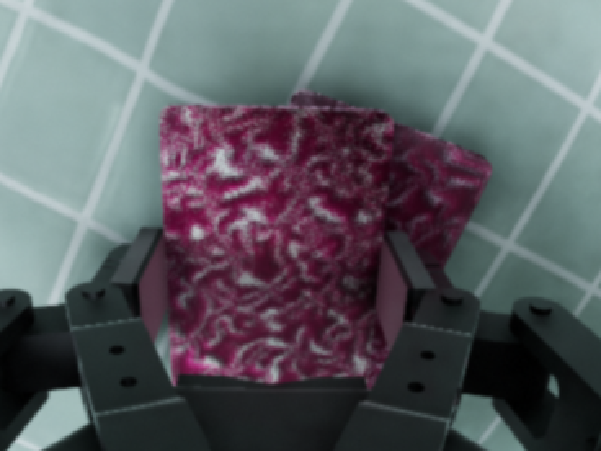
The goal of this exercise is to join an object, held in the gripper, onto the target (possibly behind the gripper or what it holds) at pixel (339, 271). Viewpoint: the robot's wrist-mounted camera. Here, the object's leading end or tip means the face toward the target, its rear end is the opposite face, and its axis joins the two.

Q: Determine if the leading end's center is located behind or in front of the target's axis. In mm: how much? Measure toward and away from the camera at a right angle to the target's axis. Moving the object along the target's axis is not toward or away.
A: 7 mm in front
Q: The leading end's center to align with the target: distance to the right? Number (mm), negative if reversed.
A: 18
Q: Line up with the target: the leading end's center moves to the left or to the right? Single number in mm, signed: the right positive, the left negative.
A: 18
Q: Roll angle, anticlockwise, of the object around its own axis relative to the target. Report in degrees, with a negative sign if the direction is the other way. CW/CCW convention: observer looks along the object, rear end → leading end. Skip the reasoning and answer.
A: 19.1
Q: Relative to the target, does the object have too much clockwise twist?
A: No.
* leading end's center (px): (272,266)
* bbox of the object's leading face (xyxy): [160, 104, 383, 395]
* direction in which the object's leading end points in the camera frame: [0.01, -0.27, 0.96]
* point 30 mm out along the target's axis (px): (355,325)
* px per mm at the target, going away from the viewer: 3.2
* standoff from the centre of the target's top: 3 mm
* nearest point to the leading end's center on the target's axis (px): (341,276)
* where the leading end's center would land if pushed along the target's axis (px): (271,261)
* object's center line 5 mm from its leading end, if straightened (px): (272,274)
